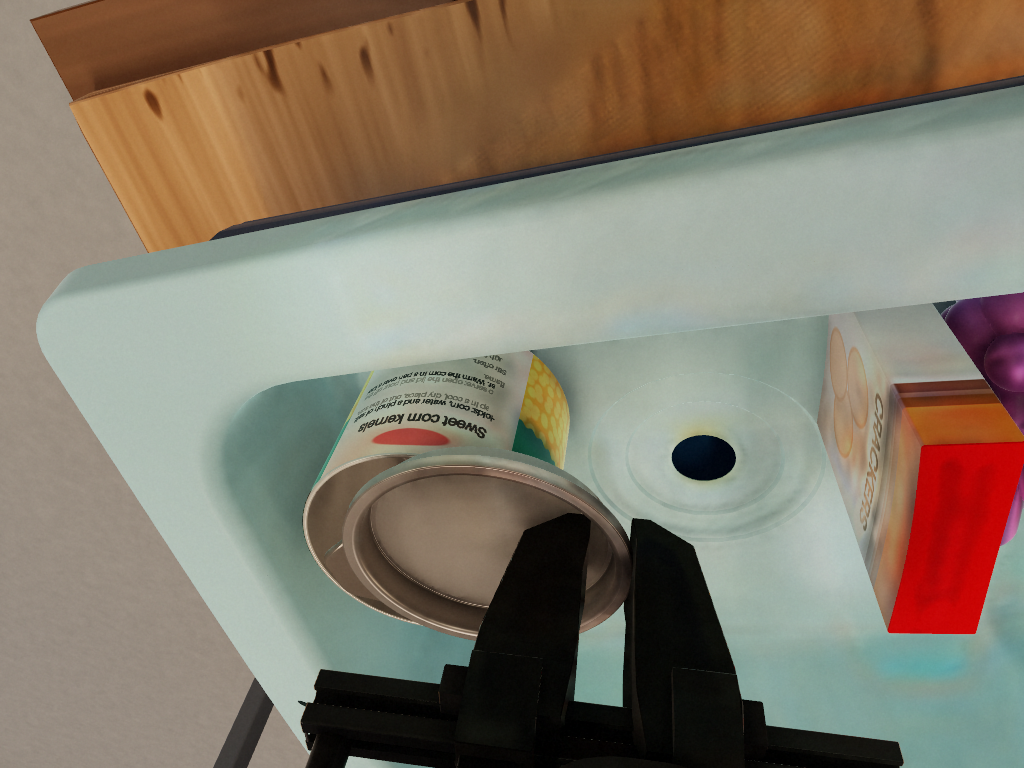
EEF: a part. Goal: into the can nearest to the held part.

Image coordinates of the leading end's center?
(491, 532)
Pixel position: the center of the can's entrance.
(424, 549)
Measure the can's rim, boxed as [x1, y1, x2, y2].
[307, 458, 544, 626]
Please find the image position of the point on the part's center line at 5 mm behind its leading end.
(487, 550)
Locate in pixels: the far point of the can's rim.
(407, 620)
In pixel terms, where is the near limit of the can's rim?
(444, 463)
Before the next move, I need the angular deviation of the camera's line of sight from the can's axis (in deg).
50 degrees
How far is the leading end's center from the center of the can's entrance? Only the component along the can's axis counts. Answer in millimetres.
4.8 mm
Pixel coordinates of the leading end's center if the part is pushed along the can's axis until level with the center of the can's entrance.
(494, 516)
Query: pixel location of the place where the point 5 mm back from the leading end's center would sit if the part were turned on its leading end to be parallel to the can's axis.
(487, 549)
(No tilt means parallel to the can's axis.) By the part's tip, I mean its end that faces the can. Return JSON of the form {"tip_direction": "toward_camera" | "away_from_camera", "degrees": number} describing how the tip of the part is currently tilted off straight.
{"tip_direction": "toward_camera", "degrees": 5}
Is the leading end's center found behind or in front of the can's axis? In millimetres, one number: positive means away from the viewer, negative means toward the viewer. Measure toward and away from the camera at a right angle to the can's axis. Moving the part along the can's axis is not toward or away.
-17.1
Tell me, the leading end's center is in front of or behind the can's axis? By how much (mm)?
in front, 17.1 mm
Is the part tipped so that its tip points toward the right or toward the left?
Its tip points toward the left.
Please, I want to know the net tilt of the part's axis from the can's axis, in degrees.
5 degrees
